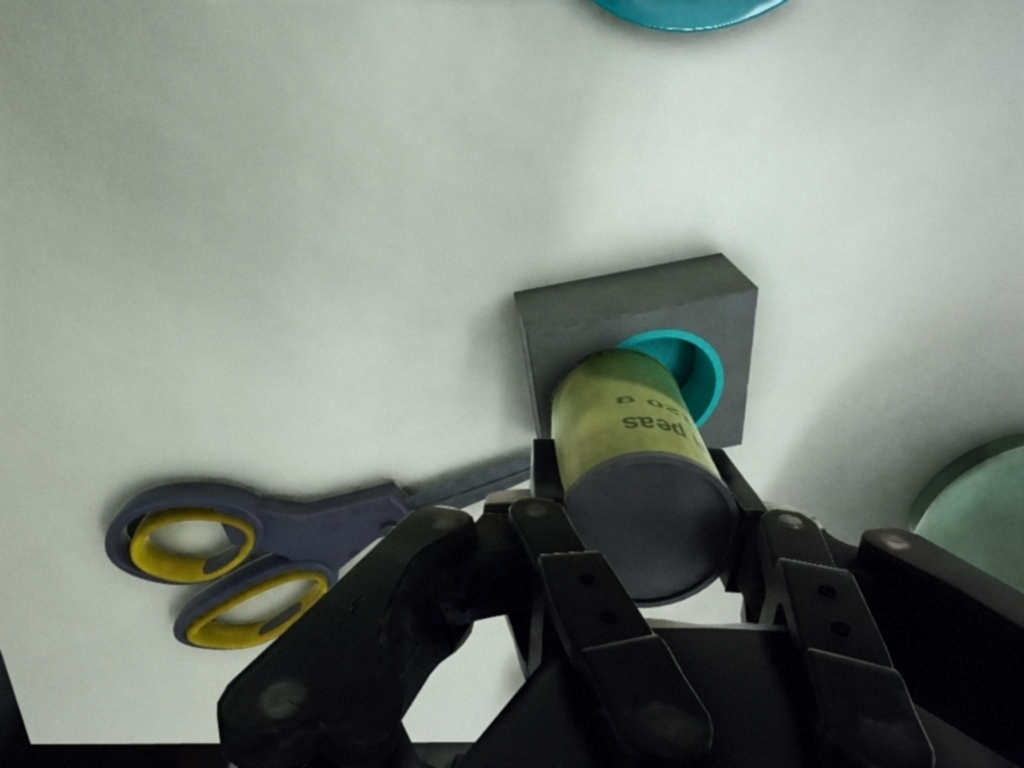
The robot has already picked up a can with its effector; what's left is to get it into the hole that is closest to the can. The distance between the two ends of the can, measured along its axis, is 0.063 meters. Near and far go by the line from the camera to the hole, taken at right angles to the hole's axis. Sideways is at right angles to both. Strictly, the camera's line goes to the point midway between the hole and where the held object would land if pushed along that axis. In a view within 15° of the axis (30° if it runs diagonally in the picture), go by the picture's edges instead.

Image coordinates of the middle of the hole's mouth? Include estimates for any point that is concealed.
[652, 395]
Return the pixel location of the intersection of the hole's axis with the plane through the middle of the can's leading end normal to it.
[657, 405]
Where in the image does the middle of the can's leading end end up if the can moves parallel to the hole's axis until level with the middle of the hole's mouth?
[611, 400]
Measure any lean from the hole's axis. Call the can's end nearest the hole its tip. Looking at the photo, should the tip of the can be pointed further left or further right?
It should be pointed further left.
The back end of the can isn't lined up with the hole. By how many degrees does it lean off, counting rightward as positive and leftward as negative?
-4°
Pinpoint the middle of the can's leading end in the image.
[615, 410]
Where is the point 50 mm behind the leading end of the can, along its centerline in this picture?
[640, 505]
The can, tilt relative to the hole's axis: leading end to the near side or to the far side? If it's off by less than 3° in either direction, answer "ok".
Far side
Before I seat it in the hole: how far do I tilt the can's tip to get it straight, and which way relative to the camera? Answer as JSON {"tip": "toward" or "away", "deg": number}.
{"tip": "toward", "deg": 13}
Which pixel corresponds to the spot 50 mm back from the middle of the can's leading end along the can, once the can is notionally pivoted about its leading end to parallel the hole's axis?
[668, 529]
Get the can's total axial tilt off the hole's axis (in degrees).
13°
